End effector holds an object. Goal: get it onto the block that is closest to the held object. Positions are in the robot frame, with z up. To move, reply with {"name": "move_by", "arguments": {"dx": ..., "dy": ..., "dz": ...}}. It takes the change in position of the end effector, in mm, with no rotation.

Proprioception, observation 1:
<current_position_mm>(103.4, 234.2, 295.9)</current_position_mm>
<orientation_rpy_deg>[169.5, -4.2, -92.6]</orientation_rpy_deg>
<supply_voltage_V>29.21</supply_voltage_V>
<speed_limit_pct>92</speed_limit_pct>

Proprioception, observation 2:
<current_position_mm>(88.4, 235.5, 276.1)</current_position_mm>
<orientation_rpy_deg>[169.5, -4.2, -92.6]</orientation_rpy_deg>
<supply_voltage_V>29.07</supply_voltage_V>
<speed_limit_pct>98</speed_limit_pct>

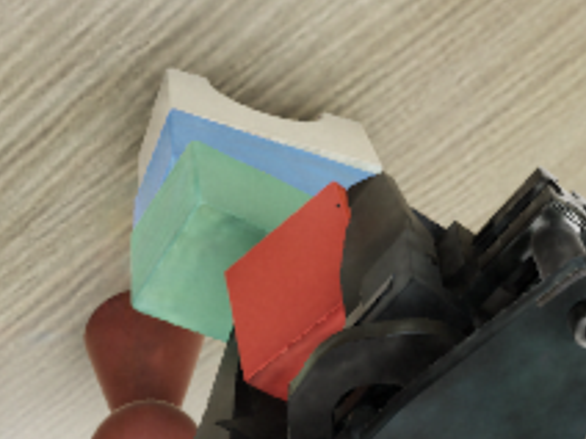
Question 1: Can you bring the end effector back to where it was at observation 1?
{"name": "move_by", "arguments": {"dx": 15.0, "dy": -1.3, "dz": 19.8}}
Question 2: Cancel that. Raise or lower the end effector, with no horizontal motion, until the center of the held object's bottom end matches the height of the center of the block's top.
{"name": "move_by", "arguments": {"dx": 0.0, "dy": 0.0, "dz": -5.2}}
